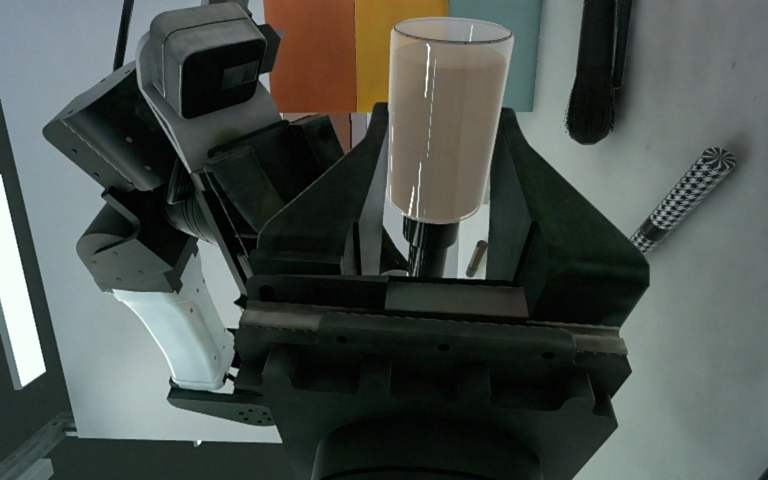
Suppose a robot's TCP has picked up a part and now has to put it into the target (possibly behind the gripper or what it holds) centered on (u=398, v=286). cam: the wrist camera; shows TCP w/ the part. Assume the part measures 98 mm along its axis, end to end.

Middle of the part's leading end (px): (425, 272)
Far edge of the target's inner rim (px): (400, 270)
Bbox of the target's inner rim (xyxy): [375, 270, 420, 303]
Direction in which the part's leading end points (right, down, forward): [-0.03, 0.80, 0.59]
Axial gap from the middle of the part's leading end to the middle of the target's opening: 16.6 mm
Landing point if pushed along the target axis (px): (422, 298)
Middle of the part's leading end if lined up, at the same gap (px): (399, 261)

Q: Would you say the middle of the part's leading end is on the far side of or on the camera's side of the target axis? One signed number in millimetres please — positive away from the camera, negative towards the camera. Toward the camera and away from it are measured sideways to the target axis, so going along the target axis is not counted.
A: -5.5

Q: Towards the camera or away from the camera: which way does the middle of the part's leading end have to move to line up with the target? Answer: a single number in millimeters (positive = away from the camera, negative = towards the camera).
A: 5.5

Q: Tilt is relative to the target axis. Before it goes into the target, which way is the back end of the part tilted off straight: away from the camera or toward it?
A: The back end is tilted 4.1° away from the camera.

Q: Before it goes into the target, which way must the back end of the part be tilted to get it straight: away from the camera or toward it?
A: The back end must be tilted 4.1° toward the camera.
